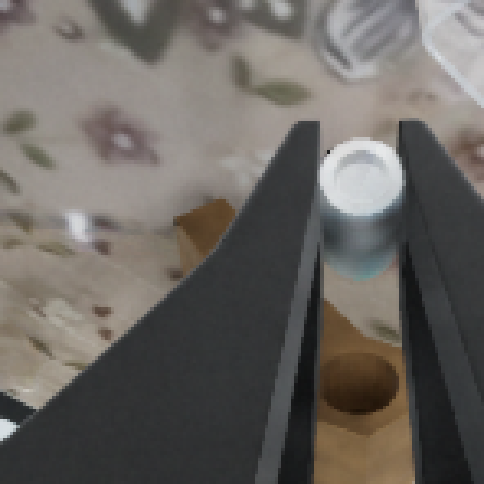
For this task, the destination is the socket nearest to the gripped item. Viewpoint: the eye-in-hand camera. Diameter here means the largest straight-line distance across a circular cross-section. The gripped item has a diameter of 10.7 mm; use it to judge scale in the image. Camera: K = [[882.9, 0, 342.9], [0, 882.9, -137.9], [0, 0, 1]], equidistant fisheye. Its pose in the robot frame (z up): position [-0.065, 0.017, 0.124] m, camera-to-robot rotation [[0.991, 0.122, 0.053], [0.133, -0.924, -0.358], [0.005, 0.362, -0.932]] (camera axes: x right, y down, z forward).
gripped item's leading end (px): (358, 246)
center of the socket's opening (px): (358, 382)
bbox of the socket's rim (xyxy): [317, 351, 399, 414]
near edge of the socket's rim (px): (357, 414)
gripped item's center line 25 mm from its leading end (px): (361, 186)
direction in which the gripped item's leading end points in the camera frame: [0.01, 0.66, 0.75]
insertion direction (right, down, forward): [0.00, 0.93, 0.36]
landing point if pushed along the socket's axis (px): (356, 347)
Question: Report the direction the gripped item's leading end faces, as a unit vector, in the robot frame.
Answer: [0.13, -0.88, -0.46]
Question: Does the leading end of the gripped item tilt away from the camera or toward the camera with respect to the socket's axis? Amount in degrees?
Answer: away, 28°
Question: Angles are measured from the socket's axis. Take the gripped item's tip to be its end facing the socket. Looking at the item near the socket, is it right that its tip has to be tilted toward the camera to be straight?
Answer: Yes
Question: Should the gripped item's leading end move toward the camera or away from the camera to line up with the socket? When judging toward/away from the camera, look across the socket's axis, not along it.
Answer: toward
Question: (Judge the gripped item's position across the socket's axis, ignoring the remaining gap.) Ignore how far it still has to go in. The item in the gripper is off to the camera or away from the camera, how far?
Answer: Away from the camera, 6.9 mm.
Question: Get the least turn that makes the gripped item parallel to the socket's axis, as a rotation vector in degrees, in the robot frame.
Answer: [-27, -4, -1]
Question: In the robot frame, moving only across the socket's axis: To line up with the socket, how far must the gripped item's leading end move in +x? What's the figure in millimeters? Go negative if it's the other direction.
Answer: 0.2
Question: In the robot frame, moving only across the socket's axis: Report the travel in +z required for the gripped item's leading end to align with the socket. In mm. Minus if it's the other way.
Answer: 6.9
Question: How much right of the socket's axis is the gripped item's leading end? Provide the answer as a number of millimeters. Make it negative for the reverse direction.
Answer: -0.4
